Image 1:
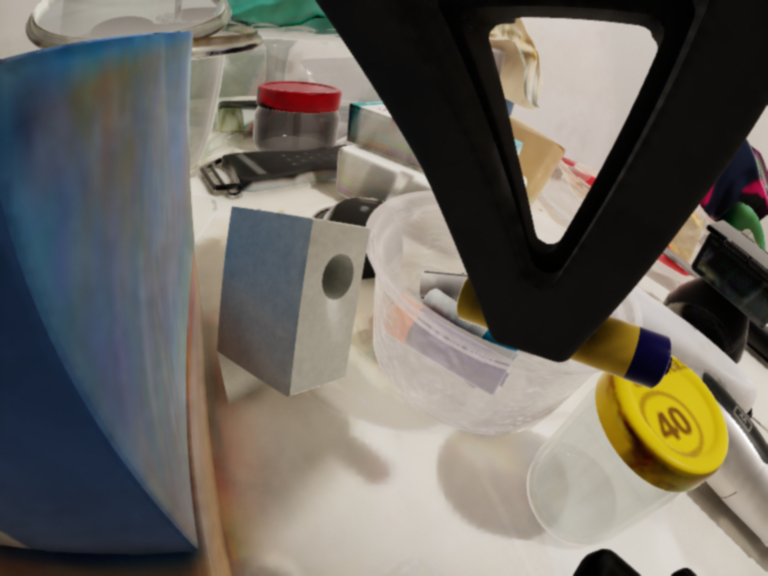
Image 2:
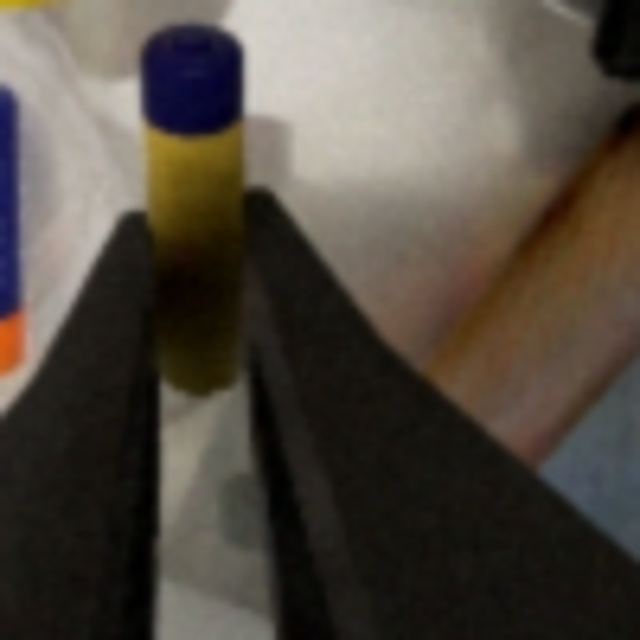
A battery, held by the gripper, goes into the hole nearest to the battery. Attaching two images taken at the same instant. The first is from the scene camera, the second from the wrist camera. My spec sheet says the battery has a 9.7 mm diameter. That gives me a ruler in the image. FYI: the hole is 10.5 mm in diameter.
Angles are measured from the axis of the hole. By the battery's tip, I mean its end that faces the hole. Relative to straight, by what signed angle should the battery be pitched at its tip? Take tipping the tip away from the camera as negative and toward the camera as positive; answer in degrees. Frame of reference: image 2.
-4°
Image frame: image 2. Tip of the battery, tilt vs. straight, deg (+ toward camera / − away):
4°
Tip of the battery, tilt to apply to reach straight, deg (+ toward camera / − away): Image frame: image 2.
-4°
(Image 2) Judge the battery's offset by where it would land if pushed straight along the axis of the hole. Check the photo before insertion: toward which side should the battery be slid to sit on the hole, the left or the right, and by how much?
The right, 6.1 mm
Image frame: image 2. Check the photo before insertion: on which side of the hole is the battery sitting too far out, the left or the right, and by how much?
The left, 6.1 mm
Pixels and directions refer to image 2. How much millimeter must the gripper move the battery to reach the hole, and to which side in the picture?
6.1 mm to the right
